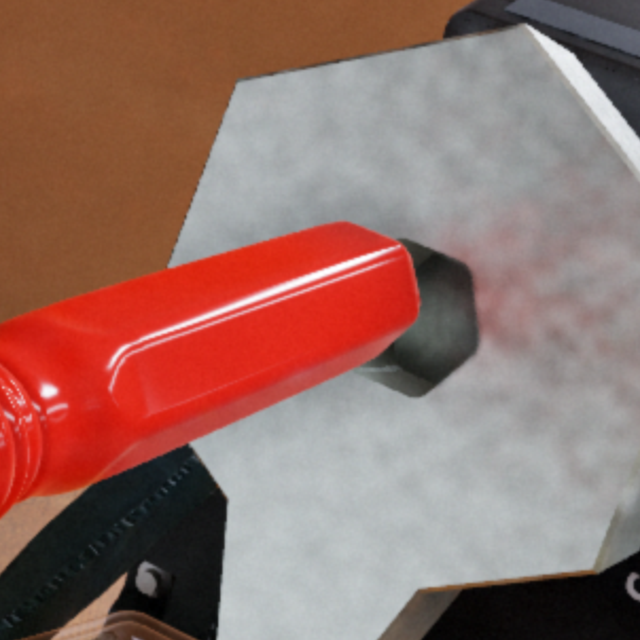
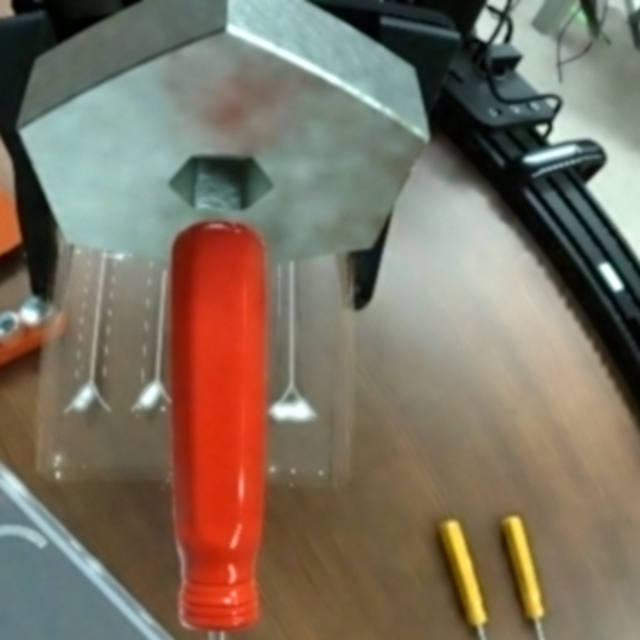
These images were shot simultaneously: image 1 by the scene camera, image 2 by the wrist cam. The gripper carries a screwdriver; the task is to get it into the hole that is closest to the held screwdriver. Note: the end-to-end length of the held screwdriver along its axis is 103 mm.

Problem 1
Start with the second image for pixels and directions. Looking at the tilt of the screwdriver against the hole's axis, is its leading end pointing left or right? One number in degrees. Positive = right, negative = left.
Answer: -0.9

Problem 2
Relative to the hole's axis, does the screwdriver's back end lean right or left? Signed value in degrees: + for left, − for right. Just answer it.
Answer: -0.9

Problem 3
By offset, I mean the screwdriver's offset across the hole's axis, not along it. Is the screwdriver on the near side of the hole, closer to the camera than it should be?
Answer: Yes

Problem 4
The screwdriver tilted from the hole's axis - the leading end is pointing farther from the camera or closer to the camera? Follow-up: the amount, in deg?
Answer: closer, 12.6°

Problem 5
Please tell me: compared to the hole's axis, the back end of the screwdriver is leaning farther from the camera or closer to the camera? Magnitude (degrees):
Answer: farther, 12.6°
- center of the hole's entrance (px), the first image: (408,317)
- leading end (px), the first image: (370,284)
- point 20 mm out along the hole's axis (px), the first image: (307,314)
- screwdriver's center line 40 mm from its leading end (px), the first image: (52,400)
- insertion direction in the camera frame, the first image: [0.22, 0.03, 0.98]
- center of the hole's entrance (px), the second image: (220,183)
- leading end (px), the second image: (218,227)
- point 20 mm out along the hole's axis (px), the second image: (218,299)
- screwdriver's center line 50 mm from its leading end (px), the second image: (218,605)
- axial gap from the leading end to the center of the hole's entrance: 10.3 mm
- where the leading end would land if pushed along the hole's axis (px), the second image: (220,171)
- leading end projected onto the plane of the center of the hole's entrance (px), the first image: (418,288)

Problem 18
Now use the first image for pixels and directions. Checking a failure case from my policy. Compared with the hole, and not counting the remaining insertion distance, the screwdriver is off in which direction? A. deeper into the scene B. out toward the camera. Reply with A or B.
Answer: B

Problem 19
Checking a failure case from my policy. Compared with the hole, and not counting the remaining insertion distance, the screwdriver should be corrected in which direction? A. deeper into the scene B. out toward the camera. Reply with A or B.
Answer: A
